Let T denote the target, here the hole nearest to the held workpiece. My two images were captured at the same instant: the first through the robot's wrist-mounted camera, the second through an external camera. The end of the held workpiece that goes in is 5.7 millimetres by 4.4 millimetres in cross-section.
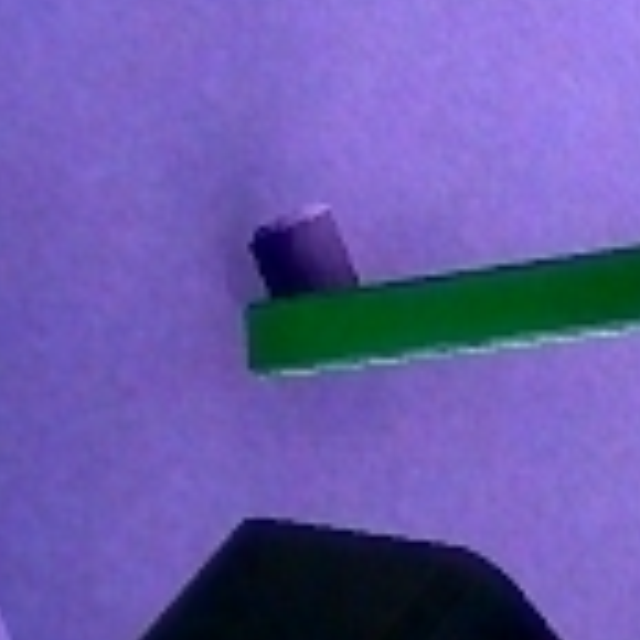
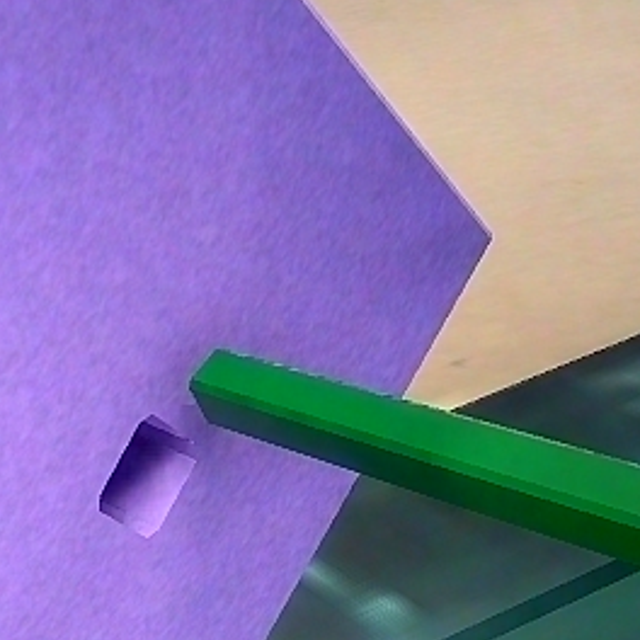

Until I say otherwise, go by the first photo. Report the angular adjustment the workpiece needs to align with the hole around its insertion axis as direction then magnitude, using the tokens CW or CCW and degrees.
CCW 18.9
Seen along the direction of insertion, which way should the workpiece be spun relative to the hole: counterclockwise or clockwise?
It should be spun counterclockwise.
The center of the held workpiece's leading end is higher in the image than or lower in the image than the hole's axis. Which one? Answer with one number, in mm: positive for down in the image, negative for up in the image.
3
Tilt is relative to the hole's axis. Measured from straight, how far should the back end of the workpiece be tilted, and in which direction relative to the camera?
2.0°, away from the camera
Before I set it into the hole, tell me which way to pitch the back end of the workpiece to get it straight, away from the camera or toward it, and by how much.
Away from the camera by 2.0°
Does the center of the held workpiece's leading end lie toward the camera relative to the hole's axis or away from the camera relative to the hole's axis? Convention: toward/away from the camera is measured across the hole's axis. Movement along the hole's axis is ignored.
toward
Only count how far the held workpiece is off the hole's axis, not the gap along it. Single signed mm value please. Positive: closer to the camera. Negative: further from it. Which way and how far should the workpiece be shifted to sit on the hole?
-9
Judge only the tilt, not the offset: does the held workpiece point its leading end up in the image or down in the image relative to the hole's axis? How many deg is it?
8.0 degrees up
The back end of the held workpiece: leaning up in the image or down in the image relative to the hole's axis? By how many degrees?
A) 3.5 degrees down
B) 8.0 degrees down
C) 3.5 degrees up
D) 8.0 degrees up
B
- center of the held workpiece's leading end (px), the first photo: (267, 338)
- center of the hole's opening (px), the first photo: (310, 275)
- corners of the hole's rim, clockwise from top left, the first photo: (244, 235), (325, 198), (373, 315), (294, 356)
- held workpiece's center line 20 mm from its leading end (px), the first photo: (444, 314)
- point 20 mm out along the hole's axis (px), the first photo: (478, 212)
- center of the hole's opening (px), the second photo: (149, 477)
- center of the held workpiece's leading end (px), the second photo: (213, 385)
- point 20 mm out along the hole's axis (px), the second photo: (353, 572)
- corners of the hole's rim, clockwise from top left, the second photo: (146, 409), (203, 448), (152, 541), (93, 507)
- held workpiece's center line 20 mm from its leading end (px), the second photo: (425, 450)
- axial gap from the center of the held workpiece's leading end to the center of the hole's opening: 3 mm
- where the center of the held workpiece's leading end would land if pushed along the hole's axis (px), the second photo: (185, 374)
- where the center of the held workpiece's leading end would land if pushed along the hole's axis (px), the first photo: (243, 347)
